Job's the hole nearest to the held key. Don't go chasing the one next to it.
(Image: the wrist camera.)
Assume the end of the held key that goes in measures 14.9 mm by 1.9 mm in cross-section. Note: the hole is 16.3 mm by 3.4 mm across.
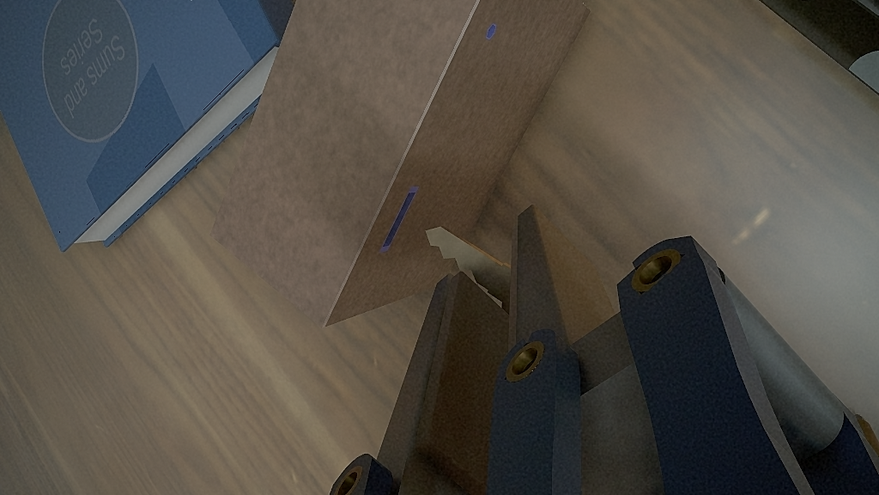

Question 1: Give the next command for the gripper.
Tilt the held key's back end 3.7° closer to the camera, pivoting on its leading end. Shift the held key 2.1 mm down in the image and 3.7 mm farther from the camera. Then guide it straight in.
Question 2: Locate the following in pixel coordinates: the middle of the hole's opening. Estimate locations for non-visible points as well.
[398, 219]
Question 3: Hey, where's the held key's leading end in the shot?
[427, 229]
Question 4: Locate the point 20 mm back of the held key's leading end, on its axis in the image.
[493, 274]
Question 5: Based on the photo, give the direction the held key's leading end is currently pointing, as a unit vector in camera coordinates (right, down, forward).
[-0.80, -0.54, 0.27]
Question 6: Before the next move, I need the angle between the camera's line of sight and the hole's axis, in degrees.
65.8°
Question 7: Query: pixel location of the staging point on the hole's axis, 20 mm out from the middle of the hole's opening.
[459, 262]
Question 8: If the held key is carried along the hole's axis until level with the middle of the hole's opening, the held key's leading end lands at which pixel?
[398, 209]
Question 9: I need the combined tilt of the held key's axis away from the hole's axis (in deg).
3.7°
